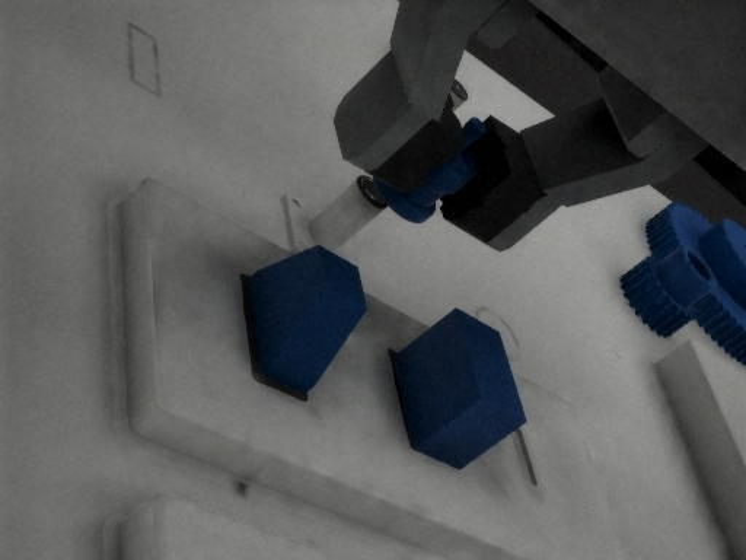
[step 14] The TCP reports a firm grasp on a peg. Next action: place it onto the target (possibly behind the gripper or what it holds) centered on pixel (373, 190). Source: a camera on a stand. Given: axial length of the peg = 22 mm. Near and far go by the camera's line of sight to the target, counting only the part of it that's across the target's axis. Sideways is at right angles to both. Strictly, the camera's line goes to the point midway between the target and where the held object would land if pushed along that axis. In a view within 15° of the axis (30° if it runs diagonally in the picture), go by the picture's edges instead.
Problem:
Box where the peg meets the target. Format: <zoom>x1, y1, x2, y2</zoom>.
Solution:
<zoom>360, 80, 530, 250</zoom>
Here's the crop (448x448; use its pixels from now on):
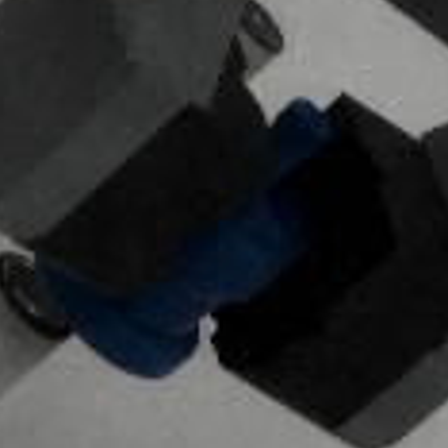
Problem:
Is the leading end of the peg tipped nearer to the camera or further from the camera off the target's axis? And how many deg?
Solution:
Further, 0.6 degrees
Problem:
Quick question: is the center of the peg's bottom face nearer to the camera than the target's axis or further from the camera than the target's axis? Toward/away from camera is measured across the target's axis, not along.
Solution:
Nearer
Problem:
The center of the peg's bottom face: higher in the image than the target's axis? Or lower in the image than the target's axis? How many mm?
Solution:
Lower, 3.9 mm
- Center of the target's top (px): [36, 292]
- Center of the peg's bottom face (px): [101, 305]
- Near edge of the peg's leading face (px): [71, 333]
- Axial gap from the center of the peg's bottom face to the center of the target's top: 4.2 mm
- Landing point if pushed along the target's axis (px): [62, 339]
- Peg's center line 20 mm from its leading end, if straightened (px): [292, 134]
